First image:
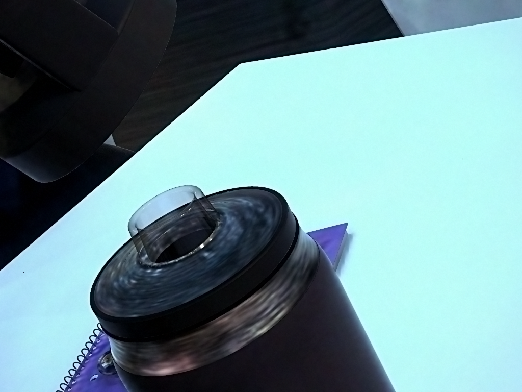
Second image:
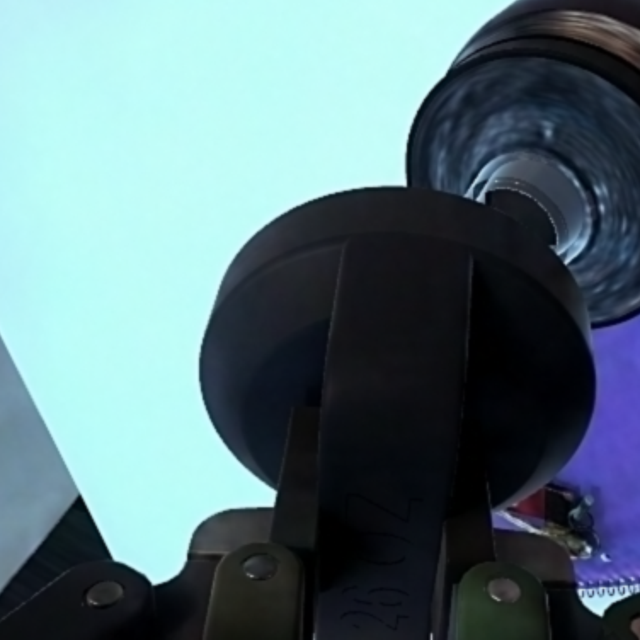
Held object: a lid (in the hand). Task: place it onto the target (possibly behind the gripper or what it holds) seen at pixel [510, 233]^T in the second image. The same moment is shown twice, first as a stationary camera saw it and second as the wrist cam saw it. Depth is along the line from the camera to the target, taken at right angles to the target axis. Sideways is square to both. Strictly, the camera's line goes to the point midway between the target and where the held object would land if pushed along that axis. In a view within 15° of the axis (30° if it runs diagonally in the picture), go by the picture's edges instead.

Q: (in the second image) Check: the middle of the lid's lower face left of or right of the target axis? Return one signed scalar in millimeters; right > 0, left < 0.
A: -1.7
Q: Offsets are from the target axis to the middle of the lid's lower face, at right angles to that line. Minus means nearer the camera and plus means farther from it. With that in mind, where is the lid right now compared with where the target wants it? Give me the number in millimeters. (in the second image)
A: +2.8 mm
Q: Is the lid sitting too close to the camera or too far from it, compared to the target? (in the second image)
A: Too far
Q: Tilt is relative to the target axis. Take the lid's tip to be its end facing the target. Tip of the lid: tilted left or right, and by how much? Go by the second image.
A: Left by 23°
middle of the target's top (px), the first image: [163, 207]
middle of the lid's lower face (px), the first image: [100, 82]
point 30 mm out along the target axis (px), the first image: [121, 133]
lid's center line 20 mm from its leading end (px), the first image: [49, 47]
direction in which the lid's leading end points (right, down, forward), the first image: [0.72, 0.50, 0.49]
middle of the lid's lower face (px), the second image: [400, 345]
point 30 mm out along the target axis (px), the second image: [452, 299]
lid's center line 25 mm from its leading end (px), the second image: [391, 436]
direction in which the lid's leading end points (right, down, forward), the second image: [0.07, -0.62, 0.78]
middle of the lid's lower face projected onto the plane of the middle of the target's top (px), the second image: [498, 235]
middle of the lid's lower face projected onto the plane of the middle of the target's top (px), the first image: [167, 202]
